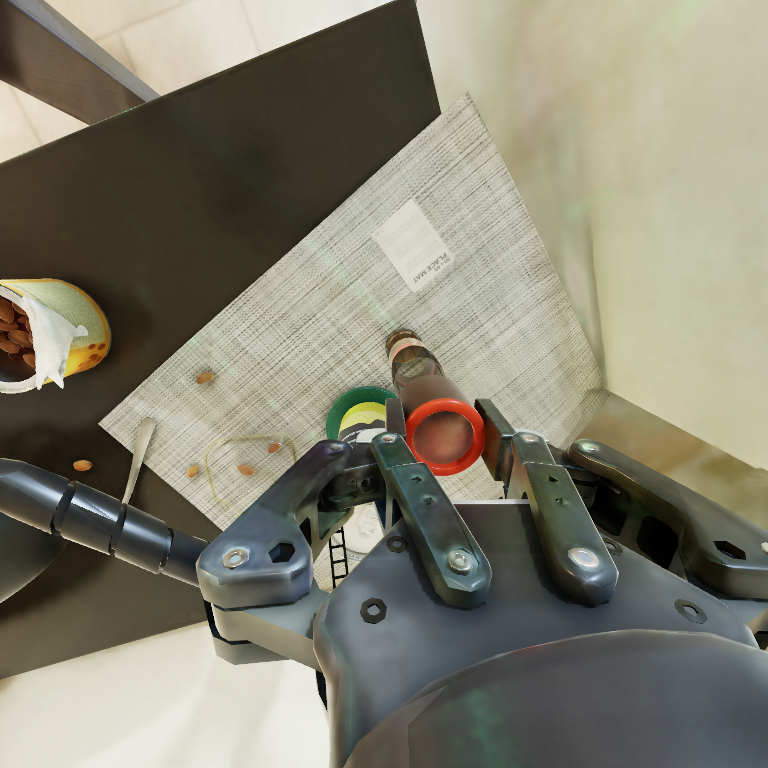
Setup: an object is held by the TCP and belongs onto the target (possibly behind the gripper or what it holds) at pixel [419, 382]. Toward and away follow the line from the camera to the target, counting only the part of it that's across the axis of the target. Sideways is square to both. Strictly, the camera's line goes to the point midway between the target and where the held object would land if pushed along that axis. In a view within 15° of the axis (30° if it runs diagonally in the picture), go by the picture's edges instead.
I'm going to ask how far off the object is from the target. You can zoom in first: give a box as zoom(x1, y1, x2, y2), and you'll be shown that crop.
zoom(370, 350, 490, 470)
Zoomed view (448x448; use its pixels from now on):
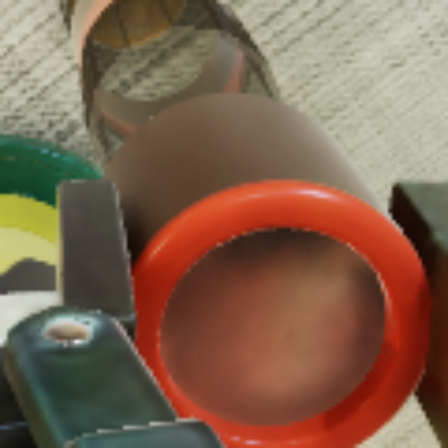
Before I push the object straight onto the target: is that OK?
Not yet. Move the object 4 mm nearer to the camera. Then guide it straight on.
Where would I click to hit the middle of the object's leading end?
[225, 220]
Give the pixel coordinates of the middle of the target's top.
[186, 122]
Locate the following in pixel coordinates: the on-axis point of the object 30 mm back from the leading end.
[259, 315]
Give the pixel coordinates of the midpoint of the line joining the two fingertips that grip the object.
[242, 245]
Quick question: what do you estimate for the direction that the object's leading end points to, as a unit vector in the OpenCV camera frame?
[-0.01, -0.32, 0.95]
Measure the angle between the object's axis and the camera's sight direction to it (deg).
24°
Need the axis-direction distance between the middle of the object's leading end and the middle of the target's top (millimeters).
33 mm
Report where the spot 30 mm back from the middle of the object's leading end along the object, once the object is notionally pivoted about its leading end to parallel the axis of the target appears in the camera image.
[263, 315]
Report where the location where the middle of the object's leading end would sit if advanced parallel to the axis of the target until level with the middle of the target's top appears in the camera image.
[195, 144]
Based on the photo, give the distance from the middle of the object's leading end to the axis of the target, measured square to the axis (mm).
4 mm
